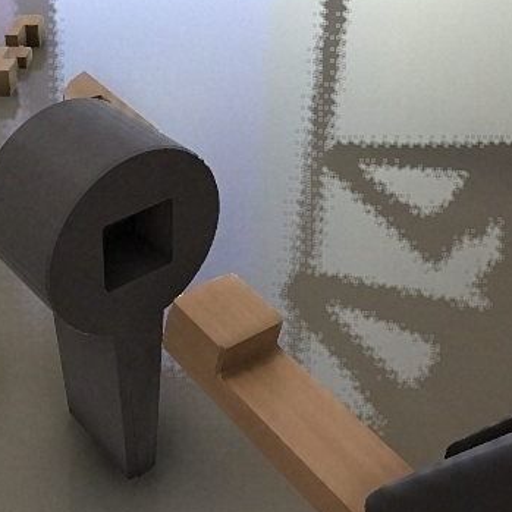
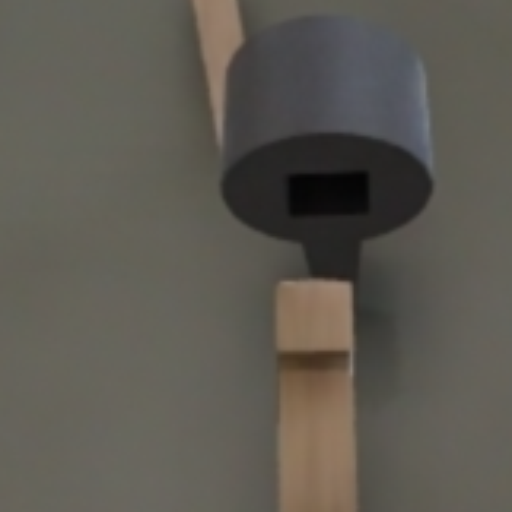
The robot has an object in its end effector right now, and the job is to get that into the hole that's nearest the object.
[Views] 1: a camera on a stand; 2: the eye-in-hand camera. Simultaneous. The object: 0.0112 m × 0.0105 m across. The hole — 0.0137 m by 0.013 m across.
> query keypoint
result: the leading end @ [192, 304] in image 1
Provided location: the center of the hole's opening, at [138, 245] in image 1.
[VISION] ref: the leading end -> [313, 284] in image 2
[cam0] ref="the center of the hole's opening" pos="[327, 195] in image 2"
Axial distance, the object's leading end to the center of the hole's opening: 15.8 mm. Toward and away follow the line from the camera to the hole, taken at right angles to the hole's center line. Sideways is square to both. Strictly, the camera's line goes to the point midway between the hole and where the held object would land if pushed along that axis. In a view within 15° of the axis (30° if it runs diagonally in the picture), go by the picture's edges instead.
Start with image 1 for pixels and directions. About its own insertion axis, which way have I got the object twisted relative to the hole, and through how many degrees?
Clockwise, through 3 degrees.

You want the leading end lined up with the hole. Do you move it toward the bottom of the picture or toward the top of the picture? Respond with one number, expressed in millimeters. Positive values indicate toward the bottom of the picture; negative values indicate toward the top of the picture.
-2

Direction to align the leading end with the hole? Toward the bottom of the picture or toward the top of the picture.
up

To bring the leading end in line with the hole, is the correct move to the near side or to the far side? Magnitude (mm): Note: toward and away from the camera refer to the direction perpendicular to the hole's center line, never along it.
1 mm to the far side

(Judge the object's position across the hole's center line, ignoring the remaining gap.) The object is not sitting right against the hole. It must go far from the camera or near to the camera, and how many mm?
Far from the camera, by 1 mm.

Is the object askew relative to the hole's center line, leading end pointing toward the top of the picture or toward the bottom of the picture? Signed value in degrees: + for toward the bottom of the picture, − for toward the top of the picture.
-5

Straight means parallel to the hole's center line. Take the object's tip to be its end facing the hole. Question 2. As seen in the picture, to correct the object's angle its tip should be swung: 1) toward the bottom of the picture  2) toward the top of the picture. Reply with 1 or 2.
1

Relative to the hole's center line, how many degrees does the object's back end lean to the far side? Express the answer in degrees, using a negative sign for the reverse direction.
6

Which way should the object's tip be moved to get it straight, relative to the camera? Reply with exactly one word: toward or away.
away
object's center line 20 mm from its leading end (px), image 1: [293, 403]
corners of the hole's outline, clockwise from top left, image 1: [101, 227], [172, 196], [172, 262], [105, 293]
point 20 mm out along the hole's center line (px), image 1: [225, 312]
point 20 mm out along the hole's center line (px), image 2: [330, 308]
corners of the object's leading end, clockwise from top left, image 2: [275, 274], [351, 272], [348, 293], [278, 294]
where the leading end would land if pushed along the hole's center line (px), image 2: [312, 196]
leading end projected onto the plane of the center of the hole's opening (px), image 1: [126, 251]

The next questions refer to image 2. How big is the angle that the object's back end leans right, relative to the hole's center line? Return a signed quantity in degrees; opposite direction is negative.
0
